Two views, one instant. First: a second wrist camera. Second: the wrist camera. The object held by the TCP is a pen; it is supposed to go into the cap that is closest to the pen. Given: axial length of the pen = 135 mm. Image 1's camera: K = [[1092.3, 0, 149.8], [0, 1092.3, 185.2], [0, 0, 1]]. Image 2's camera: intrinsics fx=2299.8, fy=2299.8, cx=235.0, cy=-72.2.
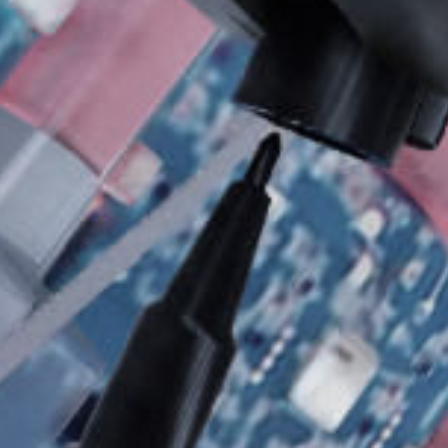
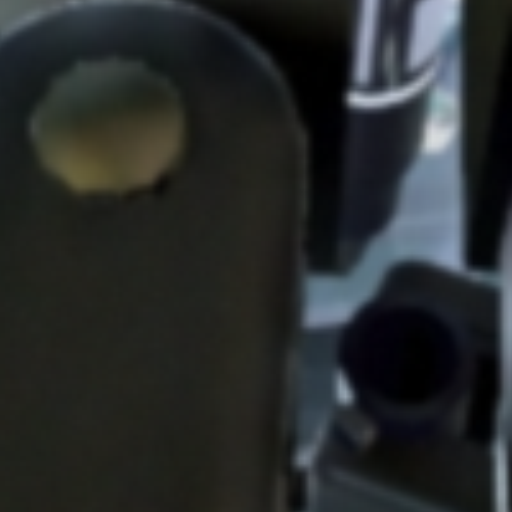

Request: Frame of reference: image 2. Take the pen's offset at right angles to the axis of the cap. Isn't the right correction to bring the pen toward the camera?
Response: Yes

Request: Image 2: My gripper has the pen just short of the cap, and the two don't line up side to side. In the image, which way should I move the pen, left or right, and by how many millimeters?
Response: Right, 5.9 mm

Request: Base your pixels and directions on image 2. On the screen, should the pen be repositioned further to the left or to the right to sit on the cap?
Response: It should be repositioned further to the right.
